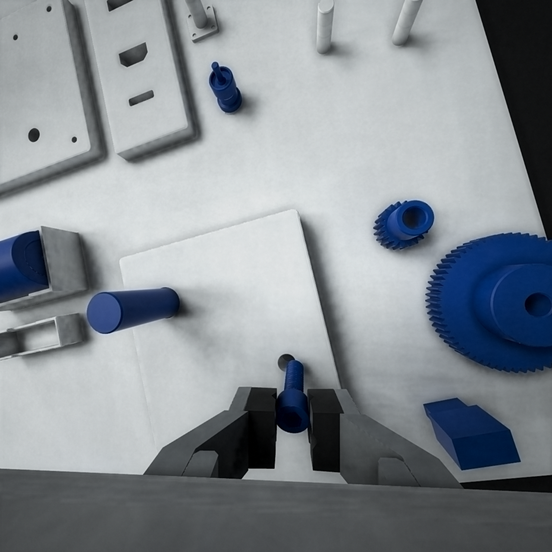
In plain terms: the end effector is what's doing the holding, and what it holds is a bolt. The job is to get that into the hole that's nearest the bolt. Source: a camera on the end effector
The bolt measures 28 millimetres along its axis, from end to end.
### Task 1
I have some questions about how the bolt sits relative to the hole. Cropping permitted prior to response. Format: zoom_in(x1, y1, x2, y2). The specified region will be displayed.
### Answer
zoom_in(230, 330, 330, 430)
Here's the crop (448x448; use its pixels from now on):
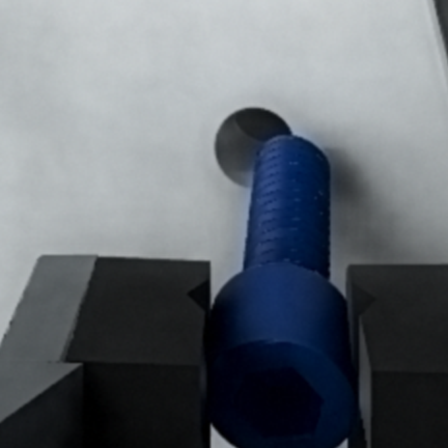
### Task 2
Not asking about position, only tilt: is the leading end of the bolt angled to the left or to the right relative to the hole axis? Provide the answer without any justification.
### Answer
left
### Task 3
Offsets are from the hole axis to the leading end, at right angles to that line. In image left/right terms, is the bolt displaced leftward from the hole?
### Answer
No
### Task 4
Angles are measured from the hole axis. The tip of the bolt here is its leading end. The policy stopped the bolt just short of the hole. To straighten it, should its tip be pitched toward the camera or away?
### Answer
Its tip should be pitched away from the camera.
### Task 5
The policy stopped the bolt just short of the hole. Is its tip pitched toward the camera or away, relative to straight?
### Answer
Its tip is pitched toward the camera.
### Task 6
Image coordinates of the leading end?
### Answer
(292, 165)
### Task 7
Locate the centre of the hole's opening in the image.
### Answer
(255, 149)
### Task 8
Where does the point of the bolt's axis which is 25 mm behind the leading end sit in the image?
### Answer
(280, 367)
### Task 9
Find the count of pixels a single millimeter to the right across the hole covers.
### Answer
9.1
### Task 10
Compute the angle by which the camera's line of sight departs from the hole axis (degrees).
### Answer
22 degrees
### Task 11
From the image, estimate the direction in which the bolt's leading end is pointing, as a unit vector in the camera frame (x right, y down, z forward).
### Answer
[0.13, -0.26, 0.96]
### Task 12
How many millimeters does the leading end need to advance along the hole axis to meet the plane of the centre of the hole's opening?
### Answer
3.0 mm
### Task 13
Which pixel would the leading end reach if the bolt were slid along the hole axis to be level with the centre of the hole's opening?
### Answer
(294, 153)
